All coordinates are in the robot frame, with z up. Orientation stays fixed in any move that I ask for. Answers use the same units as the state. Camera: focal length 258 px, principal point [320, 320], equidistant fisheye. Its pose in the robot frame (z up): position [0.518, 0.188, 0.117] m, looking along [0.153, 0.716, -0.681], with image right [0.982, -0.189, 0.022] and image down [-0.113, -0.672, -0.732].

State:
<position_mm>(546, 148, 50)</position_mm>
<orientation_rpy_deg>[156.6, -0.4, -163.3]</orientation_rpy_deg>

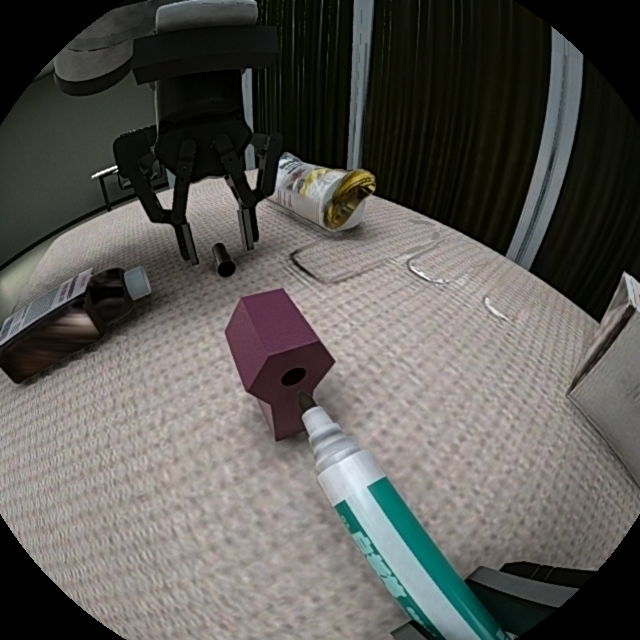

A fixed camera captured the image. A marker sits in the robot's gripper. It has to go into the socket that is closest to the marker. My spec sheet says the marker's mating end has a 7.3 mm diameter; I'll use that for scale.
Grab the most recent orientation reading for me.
[156.6, -0.4, -163.3]

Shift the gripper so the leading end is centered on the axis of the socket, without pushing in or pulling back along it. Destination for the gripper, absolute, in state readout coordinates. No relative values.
(546, 148, 52)
